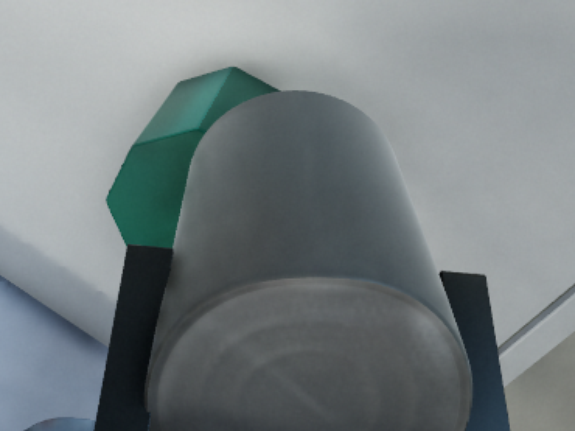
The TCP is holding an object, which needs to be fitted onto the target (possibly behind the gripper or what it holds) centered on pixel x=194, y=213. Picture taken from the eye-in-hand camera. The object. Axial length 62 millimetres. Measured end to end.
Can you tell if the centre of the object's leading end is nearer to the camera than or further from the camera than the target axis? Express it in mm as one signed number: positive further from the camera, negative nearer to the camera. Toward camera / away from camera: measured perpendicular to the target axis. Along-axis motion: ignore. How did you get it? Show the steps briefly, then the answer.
Leading end at (293, 186), target at (194, 213)
Gap along the axis ≈ 4.1 mm
Pushed straight on, it lands at (295, 177)
Its miss has a component of 68.8 px nearer to the camera
Scale that way ≈ 4.07 px/mm
Offset = 68.8 / 4.07 = 16.9 mm
=> -16.9
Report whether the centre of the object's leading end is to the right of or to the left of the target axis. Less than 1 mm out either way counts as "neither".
Right
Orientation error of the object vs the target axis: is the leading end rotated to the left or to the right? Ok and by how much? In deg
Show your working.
Leading end at (293, 186)
50 mm back along its center line: (304, 351)
If it were straight, that would be at (252, 345)
The difference has a component of 50.0 px to the right
At about 6.85 px/mm, that's 50.0 / 6.85 = 7.3 mm
Its rear end leans asin(7.3 / 50) = 8° that way, so its leading end points to the left
=> Left, 8 degrees
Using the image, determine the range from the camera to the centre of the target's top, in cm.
17.2 cm
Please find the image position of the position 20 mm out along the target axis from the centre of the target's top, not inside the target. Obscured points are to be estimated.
(170, 264)
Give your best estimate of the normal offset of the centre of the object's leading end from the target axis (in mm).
24.3 mm
